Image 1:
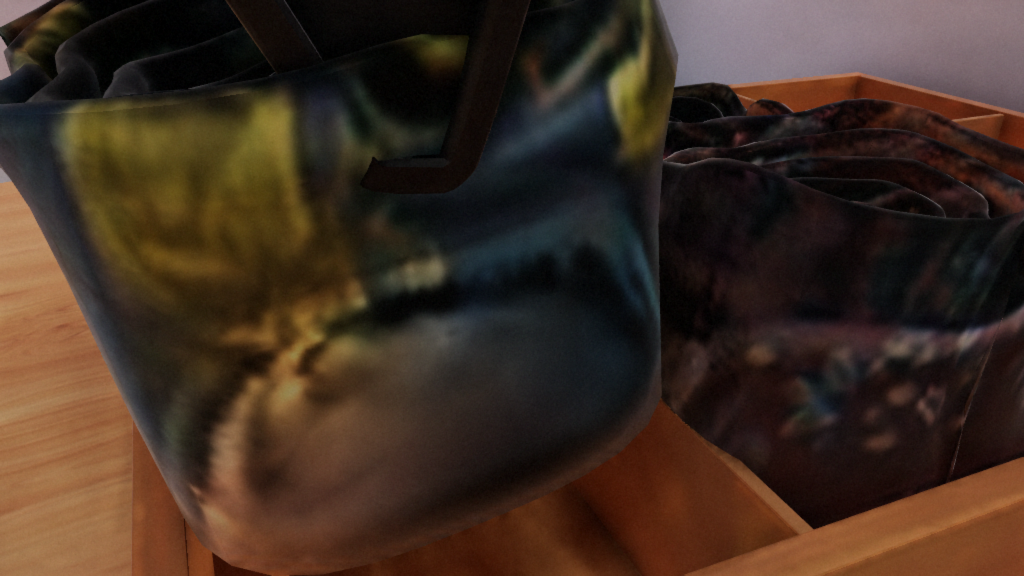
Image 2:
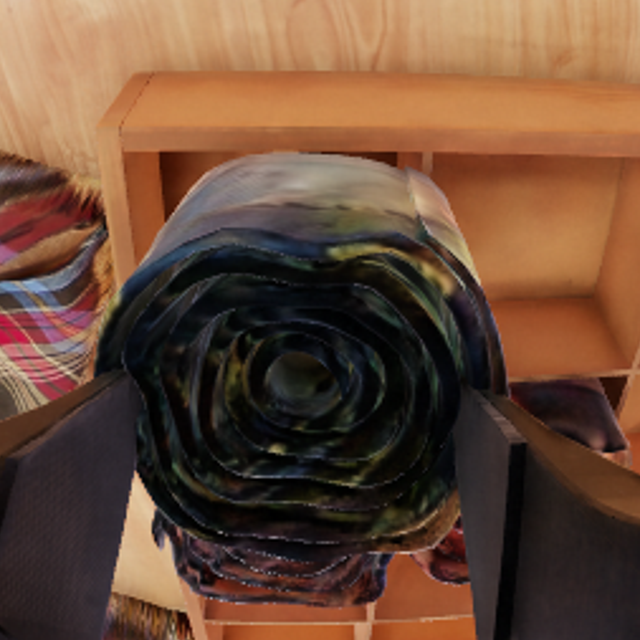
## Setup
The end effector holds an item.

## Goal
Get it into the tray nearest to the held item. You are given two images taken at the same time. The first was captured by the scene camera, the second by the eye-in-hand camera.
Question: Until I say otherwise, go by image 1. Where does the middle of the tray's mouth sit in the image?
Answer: (442, 443)
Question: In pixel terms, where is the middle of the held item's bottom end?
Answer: (403, 359)
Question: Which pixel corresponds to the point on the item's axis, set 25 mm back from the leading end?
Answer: (372, 234)
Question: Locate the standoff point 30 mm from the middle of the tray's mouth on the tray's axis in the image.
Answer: (435, 281)
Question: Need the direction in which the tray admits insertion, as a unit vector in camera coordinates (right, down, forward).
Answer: [0.00, 0.90, 0.44]
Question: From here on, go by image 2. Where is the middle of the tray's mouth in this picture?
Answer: (273, 278)
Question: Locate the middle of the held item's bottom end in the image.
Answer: (315, 291)
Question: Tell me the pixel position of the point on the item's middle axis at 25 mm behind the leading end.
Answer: (310, 335)
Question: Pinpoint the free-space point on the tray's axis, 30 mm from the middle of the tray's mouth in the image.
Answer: (270, 344)
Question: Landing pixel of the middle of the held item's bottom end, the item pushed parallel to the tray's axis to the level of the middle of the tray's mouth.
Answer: (315, 270)
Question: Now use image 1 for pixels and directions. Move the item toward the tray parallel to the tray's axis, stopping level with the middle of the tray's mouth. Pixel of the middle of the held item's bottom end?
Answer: (407, 409)
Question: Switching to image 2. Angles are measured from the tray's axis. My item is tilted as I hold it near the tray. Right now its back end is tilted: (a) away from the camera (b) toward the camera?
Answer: b
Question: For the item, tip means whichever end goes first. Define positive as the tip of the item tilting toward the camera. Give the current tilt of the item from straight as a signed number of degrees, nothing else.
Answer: -9.4
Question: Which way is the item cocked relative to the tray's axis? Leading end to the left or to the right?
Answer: Right
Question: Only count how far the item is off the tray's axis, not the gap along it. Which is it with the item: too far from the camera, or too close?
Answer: Too close to the camera, 2.9 mm.
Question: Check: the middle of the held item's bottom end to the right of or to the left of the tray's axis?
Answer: Right
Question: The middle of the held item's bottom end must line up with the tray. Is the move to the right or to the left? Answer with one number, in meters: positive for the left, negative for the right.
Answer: 0.0119
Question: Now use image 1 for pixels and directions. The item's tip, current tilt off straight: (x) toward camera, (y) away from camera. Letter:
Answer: y
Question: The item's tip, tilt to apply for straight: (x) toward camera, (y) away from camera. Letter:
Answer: x
